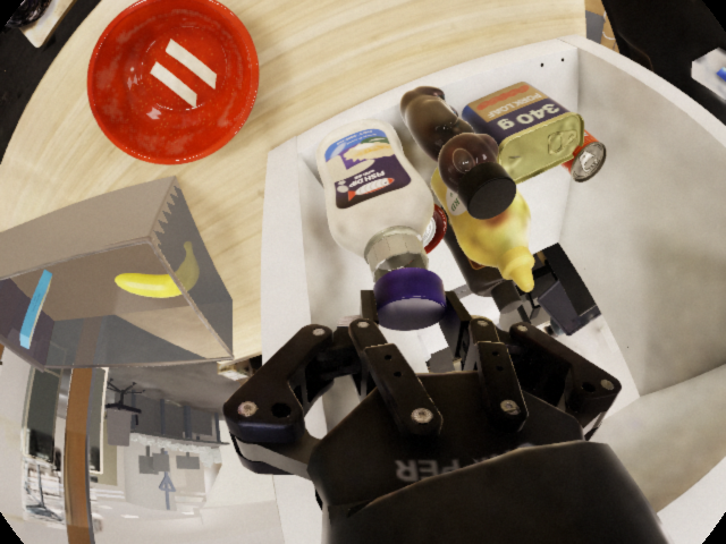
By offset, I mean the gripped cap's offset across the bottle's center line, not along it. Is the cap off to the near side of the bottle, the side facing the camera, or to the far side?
near
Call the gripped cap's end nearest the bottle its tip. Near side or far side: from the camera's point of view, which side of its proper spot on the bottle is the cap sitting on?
Near side
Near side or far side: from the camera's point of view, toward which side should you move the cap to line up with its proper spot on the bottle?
Far side
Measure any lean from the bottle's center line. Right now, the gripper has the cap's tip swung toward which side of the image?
Right
